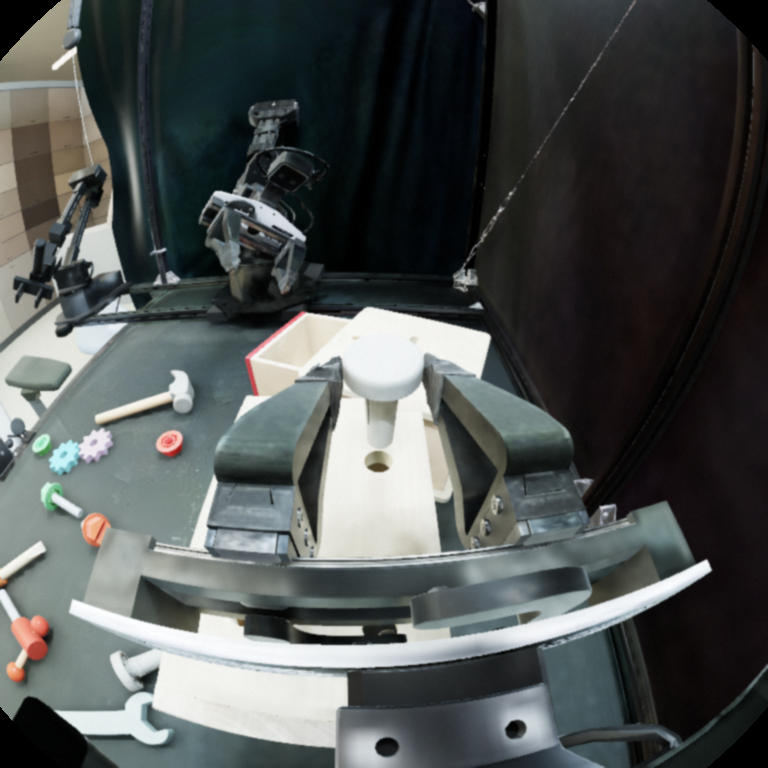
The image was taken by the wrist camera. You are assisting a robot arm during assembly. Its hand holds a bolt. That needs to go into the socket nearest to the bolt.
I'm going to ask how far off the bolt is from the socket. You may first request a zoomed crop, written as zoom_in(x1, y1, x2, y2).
zoom_in(300, 340, 480, 520)
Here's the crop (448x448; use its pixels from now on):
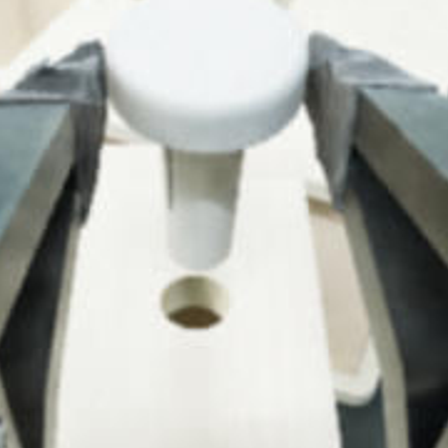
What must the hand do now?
Tilt the bolt's rear end 6 degrees away from the viewer, pivoting on its bottom. Shift the bolt 4.0 mm away from the viewer. Then push it straight in.
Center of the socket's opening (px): x=195, y=301
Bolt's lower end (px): x=198, y=245
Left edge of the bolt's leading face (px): x=166, y=244
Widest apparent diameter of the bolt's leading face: 66 px
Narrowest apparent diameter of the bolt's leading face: 52 px
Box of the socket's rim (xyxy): [160, 275, 230, 329]
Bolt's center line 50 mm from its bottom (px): x=206, y=64
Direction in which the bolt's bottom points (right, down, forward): [-0.04, 0.72, 0.69]
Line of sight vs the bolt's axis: 37 degrees
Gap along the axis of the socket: 23.5 mm
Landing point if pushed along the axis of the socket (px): x=195, y=315
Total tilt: 6 degrees
